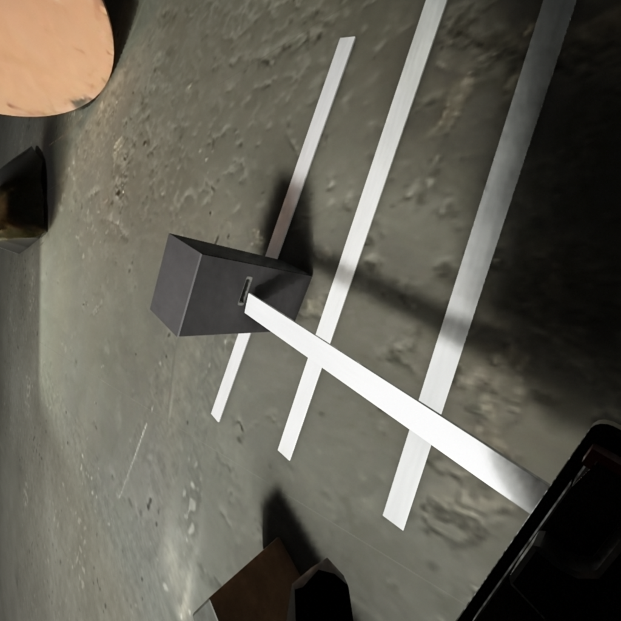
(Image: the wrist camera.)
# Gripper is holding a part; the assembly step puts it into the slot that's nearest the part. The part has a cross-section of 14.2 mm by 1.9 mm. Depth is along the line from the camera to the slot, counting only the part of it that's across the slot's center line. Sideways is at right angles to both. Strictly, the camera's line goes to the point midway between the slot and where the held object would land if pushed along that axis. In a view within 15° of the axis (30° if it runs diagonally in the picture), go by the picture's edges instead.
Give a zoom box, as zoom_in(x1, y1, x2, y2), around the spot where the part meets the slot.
zoom_in(200, 250, 300, 350)
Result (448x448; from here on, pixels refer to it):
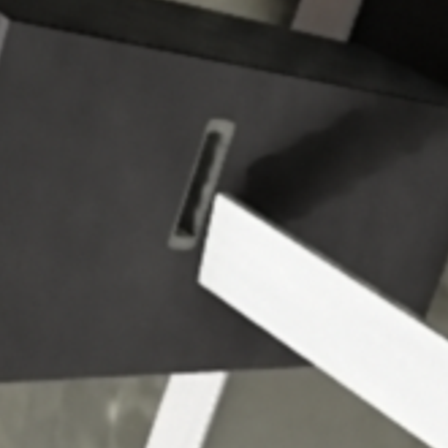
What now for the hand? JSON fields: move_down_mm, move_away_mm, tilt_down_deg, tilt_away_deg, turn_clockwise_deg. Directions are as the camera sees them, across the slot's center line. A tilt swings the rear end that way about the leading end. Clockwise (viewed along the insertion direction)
{"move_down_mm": -5.3, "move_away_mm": -5.7, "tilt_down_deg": 1, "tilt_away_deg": -2, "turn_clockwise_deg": 9}
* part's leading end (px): (213, 237)
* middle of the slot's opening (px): (201, 185)
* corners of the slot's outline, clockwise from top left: (208, 130), (230, 133), (195, 238), (173, 237)
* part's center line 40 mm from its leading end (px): (408, 368)
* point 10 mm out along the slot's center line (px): (244, 214)
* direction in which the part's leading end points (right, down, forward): [-0.74, -0.43, 0.52]
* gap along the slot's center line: 2 mm
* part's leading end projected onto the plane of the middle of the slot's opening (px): (204, 231)
